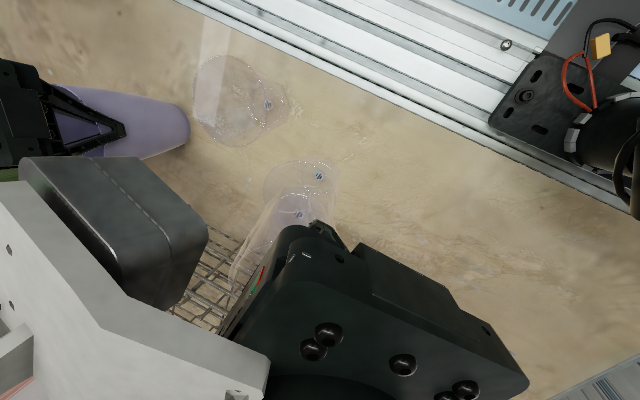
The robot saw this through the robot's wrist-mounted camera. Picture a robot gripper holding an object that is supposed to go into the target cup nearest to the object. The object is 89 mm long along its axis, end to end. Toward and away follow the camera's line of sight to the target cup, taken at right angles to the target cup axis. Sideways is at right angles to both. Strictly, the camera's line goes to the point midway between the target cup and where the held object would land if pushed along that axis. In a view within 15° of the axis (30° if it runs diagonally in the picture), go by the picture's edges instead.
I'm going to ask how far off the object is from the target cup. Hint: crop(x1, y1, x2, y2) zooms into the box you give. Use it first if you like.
crop(240, 140, 380, 280)
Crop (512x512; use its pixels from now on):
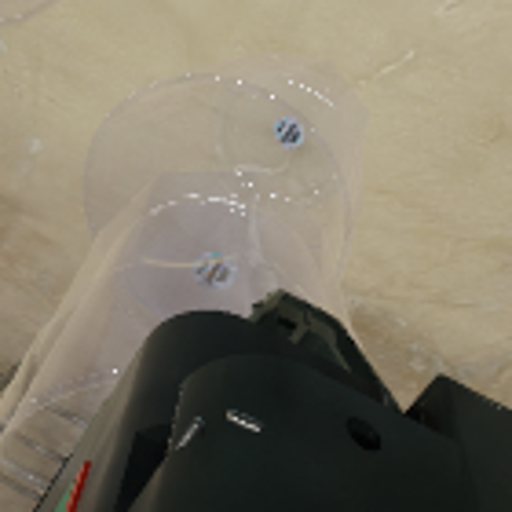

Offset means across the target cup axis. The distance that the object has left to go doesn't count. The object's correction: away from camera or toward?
Toward the camera.

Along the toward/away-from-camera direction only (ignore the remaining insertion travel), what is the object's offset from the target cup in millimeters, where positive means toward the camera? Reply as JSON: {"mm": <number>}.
{"mm": -4.0}

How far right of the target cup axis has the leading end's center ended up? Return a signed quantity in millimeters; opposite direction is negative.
+9.8

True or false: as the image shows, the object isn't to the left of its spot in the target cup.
True

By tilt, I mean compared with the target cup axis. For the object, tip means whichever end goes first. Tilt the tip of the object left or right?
Right

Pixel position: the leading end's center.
(215, 264)

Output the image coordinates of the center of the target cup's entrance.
(211, 215)

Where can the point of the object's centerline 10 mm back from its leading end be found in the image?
(212, 285)

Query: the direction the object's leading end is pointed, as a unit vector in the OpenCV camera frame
[-0.02, -0.52, 0.86]

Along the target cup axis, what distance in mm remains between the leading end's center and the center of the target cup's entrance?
12.2 mm

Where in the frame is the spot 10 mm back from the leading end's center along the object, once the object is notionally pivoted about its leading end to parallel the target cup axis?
(202, 280)

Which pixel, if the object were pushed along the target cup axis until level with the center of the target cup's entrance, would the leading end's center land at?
(229, 246)
